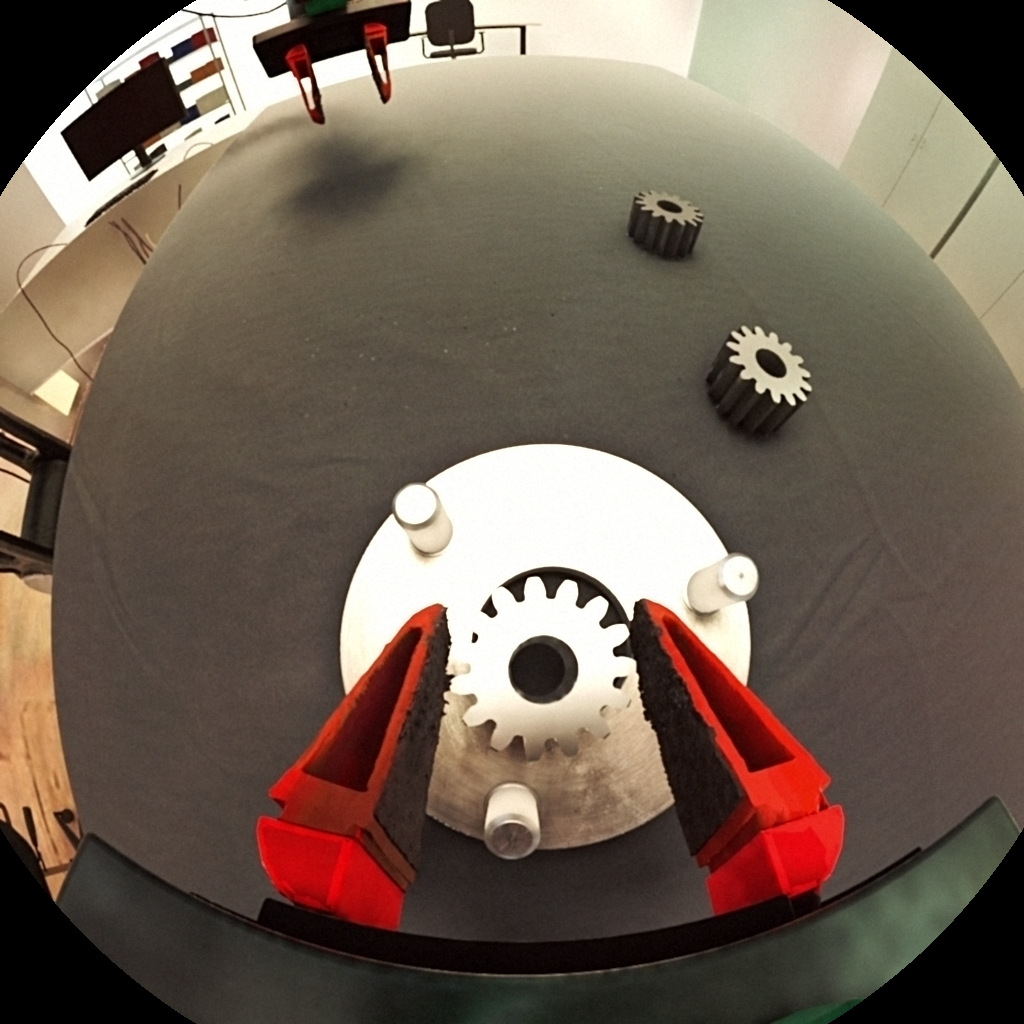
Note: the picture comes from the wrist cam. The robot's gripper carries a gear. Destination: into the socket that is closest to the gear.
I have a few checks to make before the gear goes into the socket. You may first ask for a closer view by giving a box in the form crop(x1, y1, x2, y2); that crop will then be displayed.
crop(340, 470, 700, 830)
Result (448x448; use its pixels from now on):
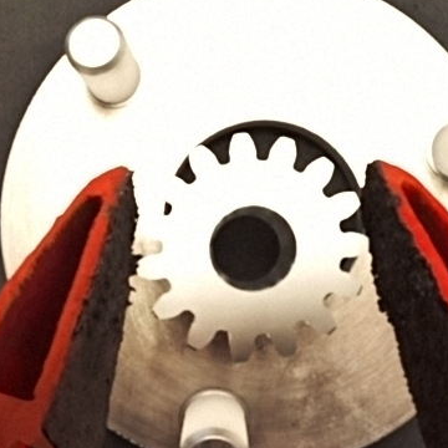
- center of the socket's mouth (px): (266, 218)
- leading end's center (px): (246, 248)
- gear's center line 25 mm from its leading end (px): (253, 248)
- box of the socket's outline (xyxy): [164, 119, 364, 318]
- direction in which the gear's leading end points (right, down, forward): [0.01, 0.37, 0.93]
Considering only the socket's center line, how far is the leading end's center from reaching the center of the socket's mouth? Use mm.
Unclear when looking along the axis: roughly 4 to 18 mm. A look from the side would help.
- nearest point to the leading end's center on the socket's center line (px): (270, 217)
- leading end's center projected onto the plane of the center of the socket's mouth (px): (243, 246)
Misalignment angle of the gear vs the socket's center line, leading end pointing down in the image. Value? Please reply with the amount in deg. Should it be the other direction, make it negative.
2
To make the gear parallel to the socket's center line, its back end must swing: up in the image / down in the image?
down
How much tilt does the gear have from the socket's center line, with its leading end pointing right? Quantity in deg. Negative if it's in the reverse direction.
0
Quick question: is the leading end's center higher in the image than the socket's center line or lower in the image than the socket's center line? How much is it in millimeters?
lower, 7 mm
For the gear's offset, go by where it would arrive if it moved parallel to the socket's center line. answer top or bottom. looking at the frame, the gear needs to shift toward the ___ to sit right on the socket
top
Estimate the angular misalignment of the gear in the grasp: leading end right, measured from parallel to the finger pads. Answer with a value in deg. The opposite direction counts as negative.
0
